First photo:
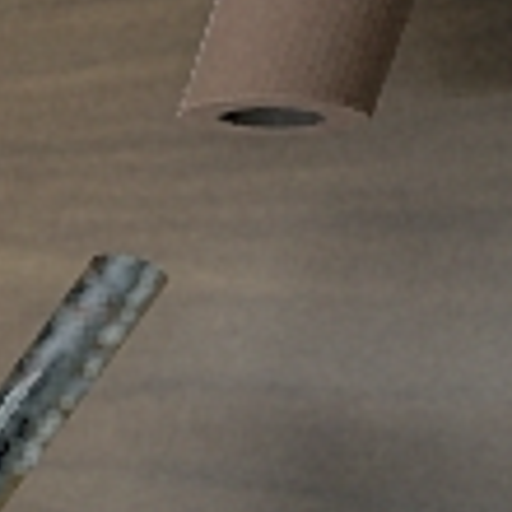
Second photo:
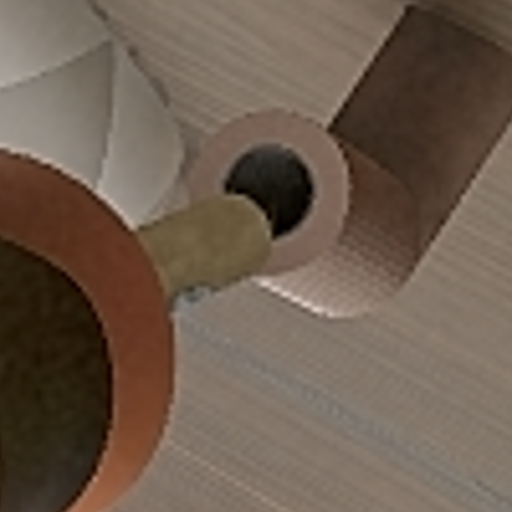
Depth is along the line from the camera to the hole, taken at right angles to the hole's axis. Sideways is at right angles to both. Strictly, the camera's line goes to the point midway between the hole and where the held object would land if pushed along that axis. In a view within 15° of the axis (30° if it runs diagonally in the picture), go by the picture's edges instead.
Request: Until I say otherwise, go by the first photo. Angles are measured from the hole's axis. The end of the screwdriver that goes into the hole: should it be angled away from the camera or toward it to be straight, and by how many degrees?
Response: Toward the camera, 15°
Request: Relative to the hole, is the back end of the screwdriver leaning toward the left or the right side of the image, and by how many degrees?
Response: Toward the left side, 13 degrees
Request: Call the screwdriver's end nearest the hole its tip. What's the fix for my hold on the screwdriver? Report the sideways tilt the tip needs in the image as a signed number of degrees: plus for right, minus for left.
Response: -13°
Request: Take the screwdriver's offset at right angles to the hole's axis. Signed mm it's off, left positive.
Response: 7.9 mm
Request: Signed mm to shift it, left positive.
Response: -7.9 mm
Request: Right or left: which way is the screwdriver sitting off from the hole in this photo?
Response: left
